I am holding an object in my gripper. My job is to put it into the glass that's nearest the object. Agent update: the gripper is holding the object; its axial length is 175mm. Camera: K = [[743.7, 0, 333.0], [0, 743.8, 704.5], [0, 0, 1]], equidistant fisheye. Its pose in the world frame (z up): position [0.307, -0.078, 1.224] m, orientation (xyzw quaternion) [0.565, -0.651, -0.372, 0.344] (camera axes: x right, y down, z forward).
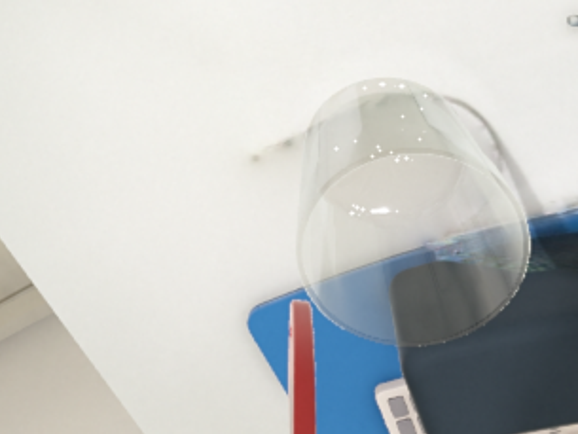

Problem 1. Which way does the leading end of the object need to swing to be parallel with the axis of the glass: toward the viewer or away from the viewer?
Away
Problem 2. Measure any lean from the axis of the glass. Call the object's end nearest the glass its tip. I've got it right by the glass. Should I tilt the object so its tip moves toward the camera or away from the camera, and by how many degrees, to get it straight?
Tip away from the camera, 2.4°
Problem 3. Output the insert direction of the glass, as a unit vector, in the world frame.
[0.00, 0.00, -1.00]
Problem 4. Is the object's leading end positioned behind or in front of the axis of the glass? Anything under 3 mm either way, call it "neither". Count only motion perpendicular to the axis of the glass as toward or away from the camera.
In front
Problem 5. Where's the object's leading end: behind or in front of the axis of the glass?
In front
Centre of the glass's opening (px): (414, 254)
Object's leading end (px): (300, 304)
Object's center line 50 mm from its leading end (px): (302, 420)
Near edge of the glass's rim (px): (405, 154)
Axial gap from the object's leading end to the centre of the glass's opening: 65 mm
